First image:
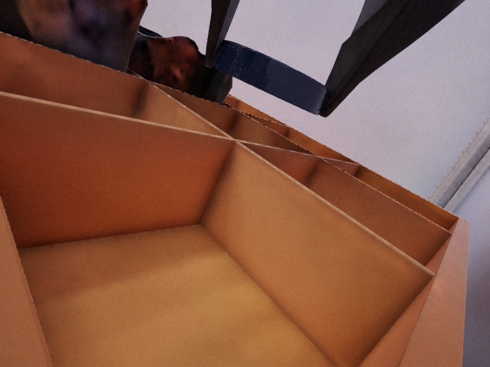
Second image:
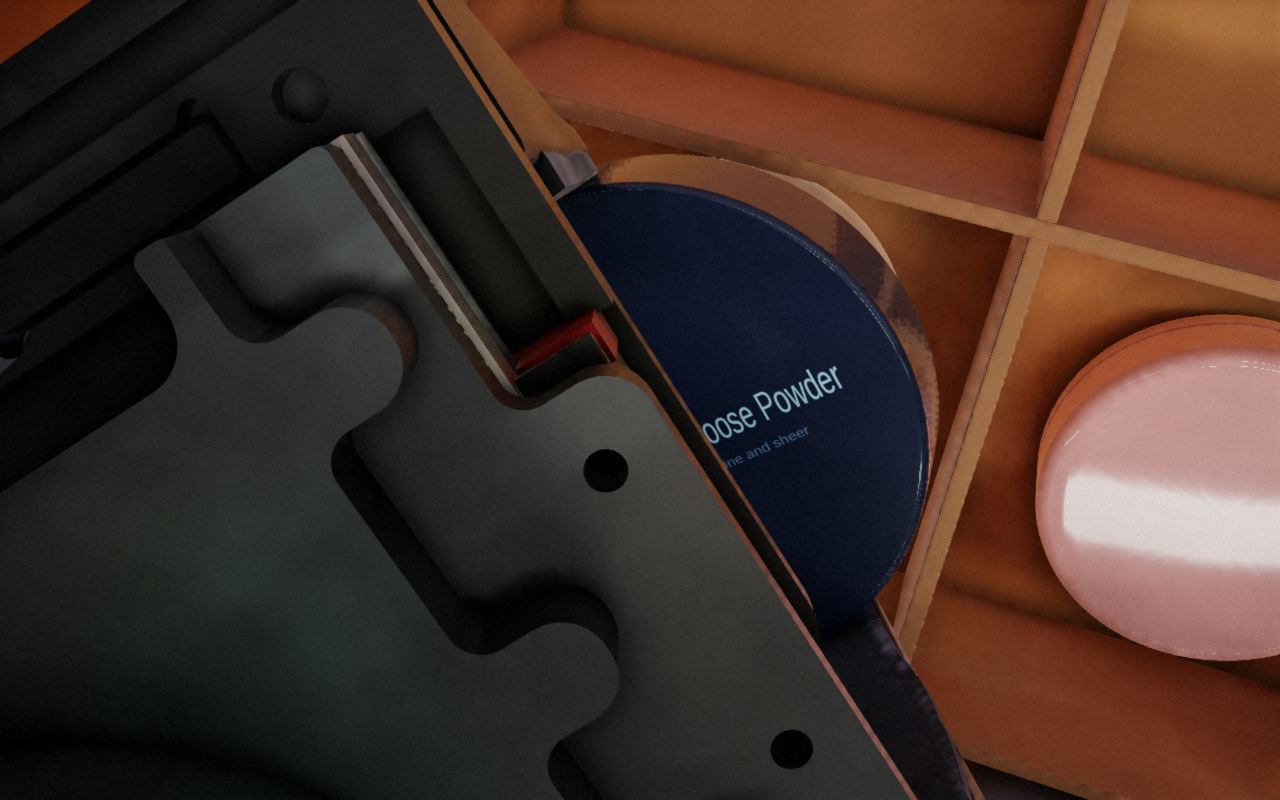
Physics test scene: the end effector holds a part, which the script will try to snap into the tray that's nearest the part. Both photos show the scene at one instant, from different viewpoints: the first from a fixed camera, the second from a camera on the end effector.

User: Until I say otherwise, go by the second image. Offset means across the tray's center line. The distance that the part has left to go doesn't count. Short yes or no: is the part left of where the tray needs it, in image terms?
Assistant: No

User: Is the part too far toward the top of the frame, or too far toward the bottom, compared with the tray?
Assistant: Too far toward the top
